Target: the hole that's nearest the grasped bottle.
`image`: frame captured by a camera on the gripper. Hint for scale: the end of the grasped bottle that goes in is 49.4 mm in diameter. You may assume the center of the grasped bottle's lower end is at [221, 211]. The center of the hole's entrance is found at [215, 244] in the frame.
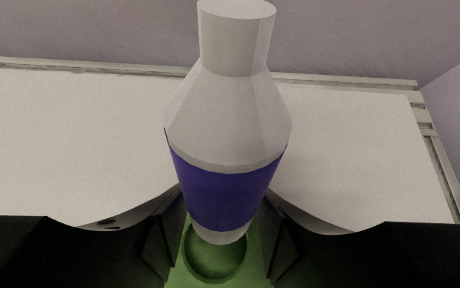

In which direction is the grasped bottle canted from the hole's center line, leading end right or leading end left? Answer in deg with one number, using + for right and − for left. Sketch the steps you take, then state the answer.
Leading end at [221, 211]
50 mm back along its center line: [223, 180]
If it were straight, that would be at [221, 208]
The difference has a component of 1.8 px right
At about 1.69 px/mm, that's 1.8 / 1.69 = 1.1 mm
Its tail end leans asin(1.1 / 50) = 1° that way, so its leading end points left
Final answer: -1
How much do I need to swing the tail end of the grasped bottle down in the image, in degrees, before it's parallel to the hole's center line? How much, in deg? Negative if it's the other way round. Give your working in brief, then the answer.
Leading end at [221, 211]
50 mm back along its center line: [223, 180]
If it were straight, that would be at [221, 208]
The difference has a component of 27.9 px up in the image
At about 1.74 px/mm, that's 27.9 / 1.74 = 16.0 mm
Its tail end leans asin(16.0 / 50) = 19° that way, so its leading end points down in the image
Final answer: +19
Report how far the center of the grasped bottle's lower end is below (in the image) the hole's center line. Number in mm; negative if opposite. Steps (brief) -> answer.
Leading end at [221, 211], hole at [215, 244]
Gap along the axis ≈ 8.8 mm
Pushed straight in, it lands at [221, 211]
Its miss has a component of 32.6 px up in the image
Scale that way ≈ 1.31 px/mm
Offset = 32.6 / 1.31 = 24.9 mm
Final answer: -24.9
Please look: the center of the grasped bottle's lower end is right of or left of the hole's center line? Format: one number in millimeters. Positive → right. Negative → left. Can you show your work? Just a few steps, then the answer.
Leading end at [221, 211], hole at [215, 244]
Gap along the axis ≈ 8.8 mm
Pushed straight in, it lands at [221, 211]
Its miss has a component of 5.2 px right
Scale that way ≈ 1.2 px/mm
Offset = 5.2 / 1.2 = 4.3 mm
Final answer: +4.3
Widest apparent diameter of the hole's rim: 77 px
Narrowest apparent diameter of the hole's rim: 68 px
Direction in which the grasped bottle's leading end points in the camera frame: [-0.06, 0.64, 0.77]
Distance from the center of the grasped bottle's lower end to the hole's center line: 25.2 mm
